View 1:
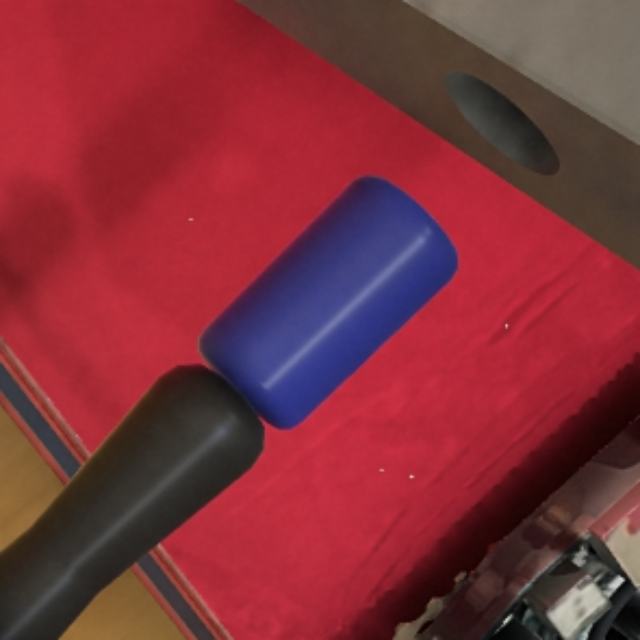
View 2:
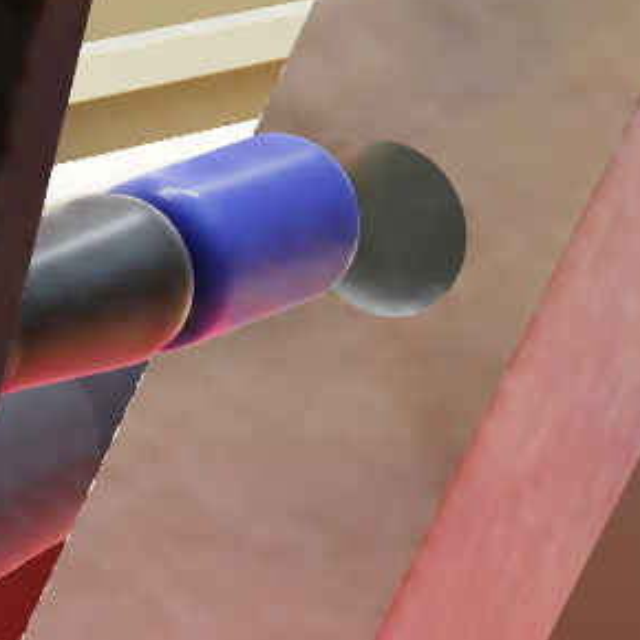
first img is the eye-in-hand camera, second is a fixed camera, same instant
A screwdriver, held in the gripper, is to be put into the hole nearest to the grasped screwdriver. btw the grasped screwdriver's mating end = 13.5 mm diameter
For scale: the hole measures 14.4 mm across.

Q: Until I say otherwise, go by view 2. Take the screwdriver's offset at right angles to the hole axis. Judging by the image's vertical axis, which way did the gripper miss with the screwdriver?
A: Up
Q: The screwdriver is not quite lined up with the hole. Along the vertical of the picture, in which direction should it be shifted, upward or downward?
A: Downward
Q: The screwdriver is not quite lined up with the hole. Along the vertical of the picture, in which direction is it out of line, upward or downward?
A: Upward
